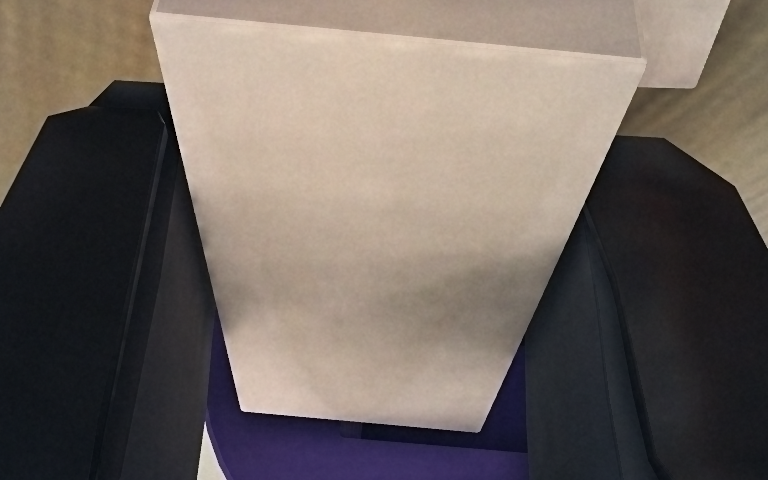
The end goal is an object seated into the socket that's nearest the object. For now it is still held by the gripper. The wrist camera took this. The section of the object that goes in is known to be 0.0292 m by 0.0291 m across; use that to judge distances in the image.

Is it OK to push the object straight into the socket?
Not yet. Tilt the object's tail end 5° left, pivoting on its leading end. Shift the object 13 mm right. Then slide it straight in.
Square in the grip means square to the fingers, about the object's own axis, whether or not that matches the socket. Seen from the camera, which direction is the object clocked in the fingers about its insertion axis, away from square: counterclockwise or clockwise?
clockwise
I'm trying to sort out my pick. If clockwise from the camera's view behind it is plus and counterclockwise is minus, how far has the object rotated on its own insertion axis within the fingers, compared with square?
3°
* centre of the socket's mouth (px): [467, 336]
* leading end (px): [370, 316]
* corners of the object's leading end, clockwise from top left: [274, 215], [481, 234], [480, 434], [239, 412]
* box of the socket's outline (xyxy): [338, 233, 588, 458]
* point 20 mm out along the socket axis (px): [478, 257]
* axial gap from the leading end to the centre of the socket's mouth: 4 mm
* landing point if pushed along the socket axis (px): [371, 332]
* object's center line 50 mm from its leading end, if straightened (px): [347, 21]
